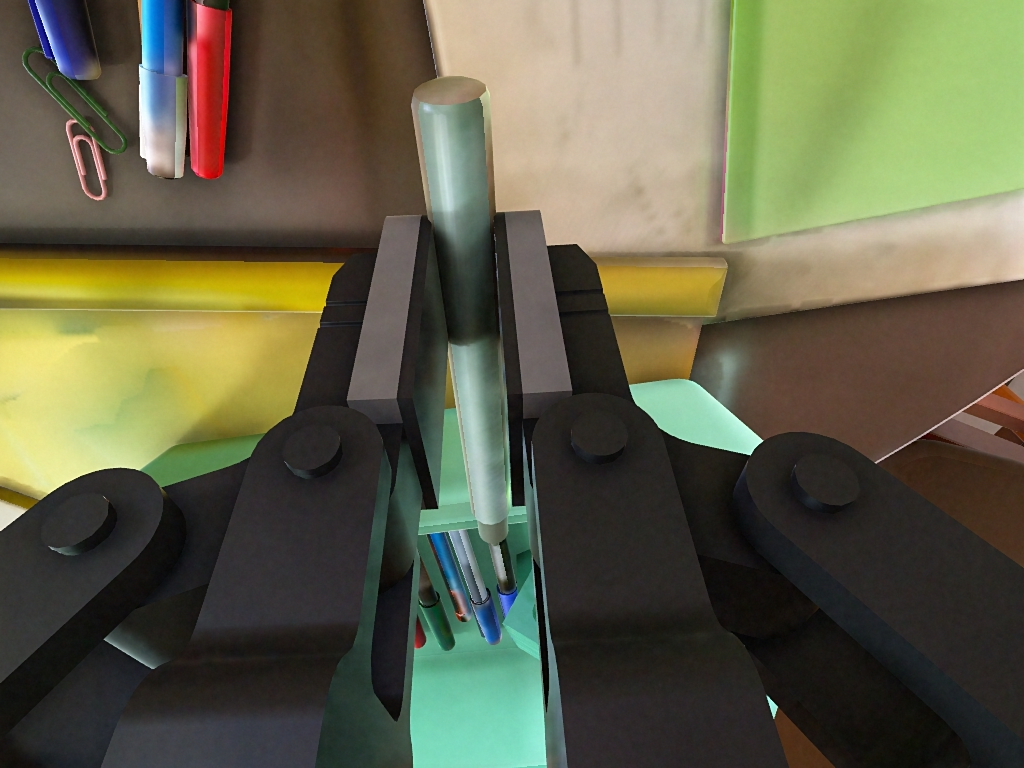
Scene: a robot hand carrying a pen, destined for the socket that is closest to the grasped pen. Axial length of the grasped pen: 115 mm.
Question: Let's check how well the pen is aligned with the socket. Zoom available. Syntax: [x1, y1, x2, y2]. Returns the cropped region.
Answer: [420, 480, 650, 710]
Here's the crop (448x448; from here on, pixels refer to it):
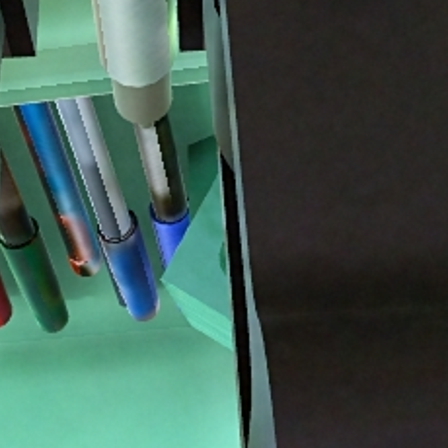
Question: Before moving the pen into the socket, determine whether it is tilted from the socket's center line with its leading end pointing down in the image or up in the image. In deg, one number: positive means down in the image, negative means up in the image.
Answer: 7
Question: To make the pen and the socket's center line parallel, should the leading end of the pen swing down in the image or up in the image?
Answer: Up
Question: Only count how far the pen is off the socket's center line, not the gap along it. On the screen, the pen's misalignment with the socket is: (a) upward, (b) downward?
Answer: (b) downward
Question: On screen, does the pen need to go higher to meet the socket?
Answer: Yes
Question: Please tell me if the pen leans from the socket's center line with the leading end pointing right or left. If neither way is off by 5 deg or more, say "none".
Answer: Left
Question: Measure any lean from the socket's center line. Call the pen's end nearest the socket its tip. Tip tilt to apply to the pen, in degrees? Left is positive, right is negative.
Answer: -7°
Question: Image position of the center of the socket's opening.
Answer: (244, 256)
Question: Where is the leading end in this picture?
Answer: (145, 124)
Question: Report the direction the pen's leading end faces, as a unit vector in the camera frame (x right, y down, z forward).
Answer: [0.02, 0.68, 0.73]
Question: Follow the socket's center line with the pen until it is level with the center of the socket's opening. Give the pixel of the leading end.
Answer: (219, 275)
